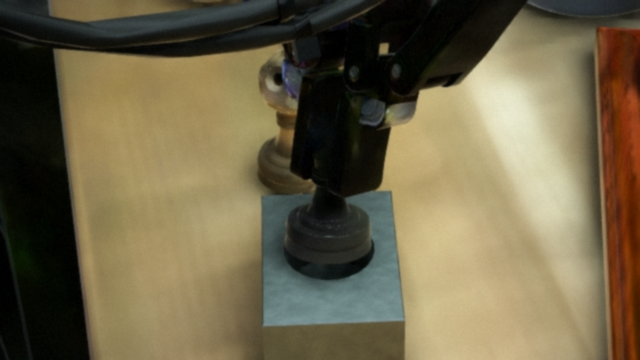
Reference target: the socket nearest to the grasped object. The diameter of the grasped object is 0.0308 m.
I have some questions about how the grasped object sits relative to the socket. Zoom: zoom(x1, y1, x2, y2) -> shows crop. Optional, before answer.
zoom(230, 140, 450, 360)
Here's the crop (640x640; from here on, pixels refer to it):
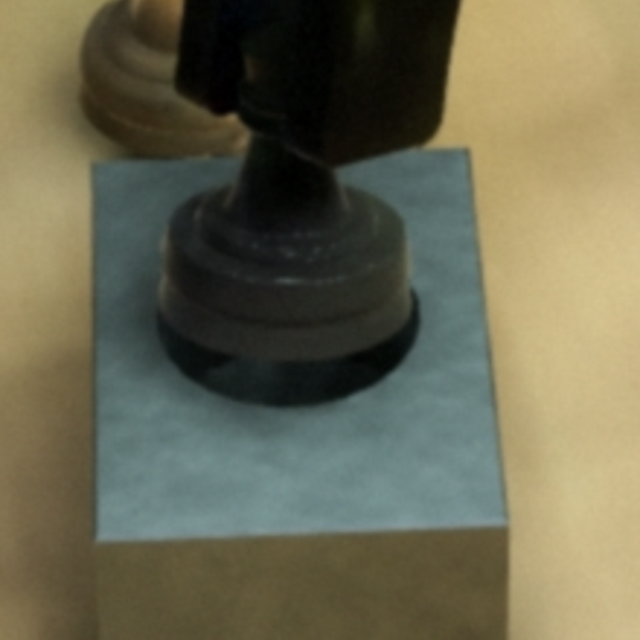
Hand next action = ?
Swing the grasped object's back end 2 deg left and 14 deg towards the camera, pivoting on its lower end. Move the grasped object 1.6 mm away from the camera. Then slide it straight in.
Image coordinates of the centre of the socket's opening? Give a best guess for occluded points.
(288, 316)
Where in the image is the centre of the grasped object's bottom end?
(285, 301)
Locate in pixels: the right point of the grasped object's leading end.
(412, 302)
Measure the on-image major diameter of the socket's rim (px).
264 px
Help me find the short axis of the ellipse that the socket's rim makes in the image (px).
178 px
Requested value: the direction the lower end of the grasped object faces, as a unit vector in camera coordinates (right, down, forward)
[-0.02, 0.90, 0.43]
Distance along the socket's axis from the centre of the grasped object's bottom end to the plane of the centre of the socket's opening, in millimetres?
4.0 mm
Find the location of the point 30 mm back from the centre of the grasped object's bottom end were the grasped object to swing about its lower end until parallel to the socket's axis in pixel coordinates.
(280, 112)
